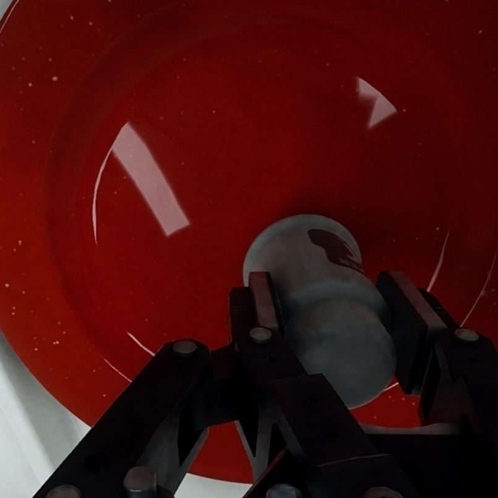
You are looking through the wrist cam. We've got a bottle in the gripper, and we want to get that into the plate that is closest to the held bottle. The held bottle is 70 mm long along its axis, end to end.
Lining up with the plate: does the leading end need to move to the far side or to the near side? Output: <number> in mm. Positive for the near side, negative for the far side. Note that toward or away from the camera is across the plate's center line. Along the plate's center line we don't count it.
2.6
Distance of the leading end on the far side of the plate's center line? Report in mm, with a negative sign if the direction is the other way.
2.6
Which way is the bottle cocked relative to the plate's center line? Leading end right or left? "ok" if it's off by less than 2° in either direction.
Left
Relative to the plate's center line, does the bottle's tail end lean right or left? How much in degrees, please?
Right, 7°
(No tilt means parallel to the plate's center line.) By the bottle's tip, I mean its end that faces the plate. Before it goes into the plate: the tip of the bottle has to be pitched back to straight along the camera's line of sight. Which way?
Away from the lens
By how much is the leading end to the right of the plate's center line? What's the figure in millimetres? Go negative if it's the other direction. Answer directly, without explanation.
18.9
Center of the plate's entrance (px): [253, 243]
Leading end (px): [300, 269]
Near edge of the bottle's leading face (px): [302, 213]
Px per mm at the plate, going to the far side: 2.2
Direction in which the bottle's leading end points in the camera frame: [0.03, -0.48, 0.88]
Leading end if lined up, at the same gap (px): [251, 263]
